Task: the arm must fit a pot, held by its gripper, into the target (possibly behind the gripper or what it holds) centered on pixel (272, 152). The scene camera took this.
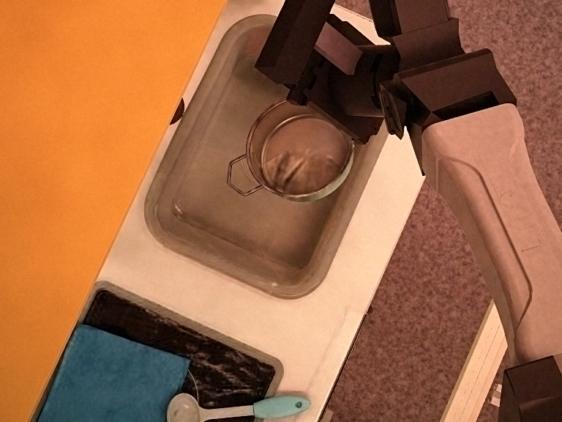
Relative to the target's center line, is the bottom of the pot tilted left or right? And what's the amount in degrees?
right, 14.9°
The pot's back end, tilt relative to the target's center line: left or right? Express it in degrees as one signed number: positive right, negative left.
-14.9
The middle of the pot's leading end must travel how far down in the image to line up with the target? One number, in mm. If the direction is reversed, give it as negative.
-9
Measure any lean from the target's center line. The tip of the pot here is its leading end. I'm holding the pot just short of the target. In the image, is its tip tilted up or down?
Down
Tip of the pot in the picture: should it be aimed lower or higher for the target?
higher
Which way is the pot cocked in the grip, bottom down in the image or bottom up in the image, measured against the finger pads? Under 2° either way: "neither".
neither
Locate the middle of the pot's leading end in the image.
(306, 157)
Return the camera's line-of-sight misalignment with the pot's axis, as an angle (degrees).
25.4°
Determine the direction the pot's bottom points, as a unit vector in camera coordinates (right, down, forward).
[0.25, 0.32, 0.91]
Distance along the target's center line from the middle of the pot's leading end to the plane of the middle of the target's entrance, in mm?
Can't tell exactly when looking along the axis: probably 0 to 47 mm. A look from the side would settle it.
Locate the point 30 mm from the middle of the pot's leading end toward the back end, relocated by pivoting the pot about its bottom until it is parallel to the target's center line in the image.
(307, 151)
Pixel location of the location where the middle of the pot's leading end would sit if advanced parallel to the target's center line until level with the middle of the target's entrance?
(305, 161)
